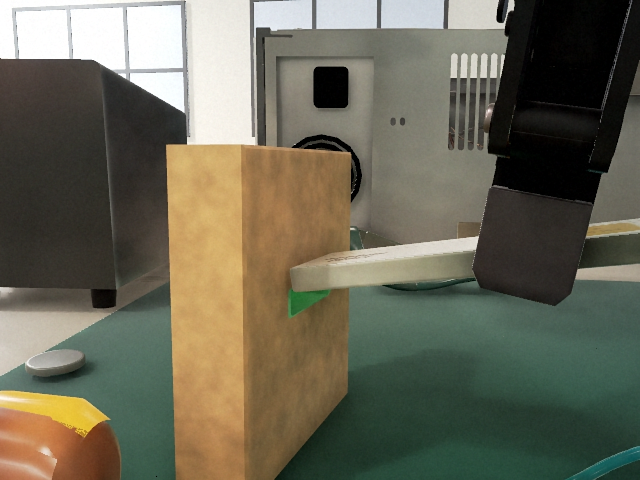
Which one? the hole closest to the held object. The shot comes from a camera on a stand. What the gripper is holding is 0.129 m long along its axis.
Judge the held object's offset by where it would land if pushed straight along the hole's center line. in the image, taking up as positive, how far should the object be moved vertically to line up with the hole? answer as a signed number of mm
-5 mm
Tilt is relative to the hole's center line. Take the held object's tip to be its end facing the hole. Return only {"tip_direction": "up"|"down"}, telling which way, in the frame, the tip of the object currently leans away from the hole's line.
{"tip_direction": "down"}
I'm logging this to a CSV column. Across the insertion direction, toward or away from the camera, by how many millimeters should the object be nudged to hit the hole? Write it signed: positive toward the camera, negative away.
-7
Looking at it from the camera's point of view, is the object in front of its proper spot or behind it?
front
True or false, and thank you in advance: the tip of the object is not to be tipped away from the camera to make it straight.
True
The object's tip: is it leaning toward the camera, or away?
away
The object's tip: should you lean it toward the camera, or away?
toward
